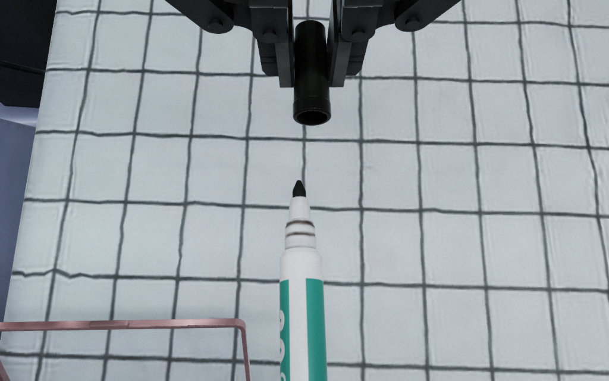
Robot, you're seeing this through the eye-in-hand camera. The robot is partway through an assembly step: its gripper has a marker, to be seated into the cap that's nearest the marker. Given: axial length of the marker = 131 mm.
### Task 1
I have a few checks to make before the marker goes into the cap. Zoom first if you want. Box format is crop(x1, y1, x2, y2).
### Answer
crop(170, 60, 380, 270)
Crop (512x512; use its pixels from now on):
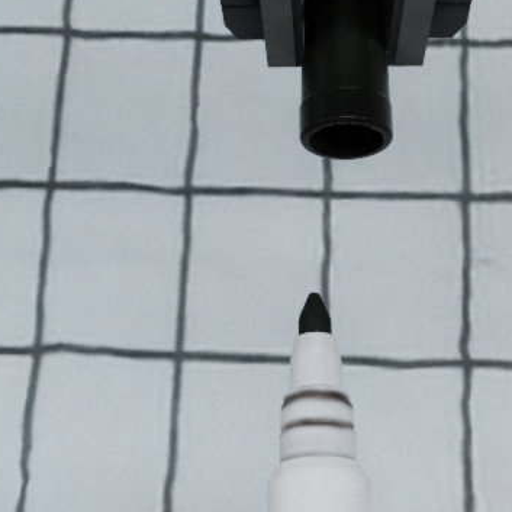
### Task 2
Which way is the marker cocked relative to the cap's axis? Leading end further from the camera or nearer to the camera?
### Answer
further
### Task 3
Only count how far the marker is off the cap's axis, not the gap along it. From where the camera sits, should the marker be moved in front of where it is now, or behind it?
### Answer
behind
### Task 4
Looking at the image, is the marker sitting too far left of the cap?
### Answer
Yes
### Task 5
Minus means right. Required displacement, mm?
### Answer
-6 mm
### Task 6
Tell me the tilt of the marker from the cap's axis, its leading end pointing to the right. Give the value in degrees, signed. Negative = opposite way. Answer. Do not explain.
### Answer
-1
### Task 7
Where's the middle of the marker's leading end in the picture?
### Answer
(314, 293)
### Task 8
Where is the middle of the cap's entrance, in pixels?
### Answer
(346, 141)
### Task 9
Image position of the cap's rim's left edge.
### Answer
(308, 141)
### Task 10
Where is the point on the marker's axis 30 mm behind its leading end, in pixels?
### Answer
(318, 472)
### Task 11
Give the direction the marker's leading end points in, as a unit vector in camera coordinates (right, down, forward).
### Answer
[-0.03, -0.93, 0.37]
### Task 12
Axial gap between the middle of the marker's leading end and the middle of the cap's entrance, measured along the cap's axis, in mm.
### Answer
28 mm
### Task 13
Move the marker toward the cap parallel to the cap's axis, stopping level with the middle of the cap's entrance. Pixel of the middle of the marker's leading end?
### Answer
(311, 136)
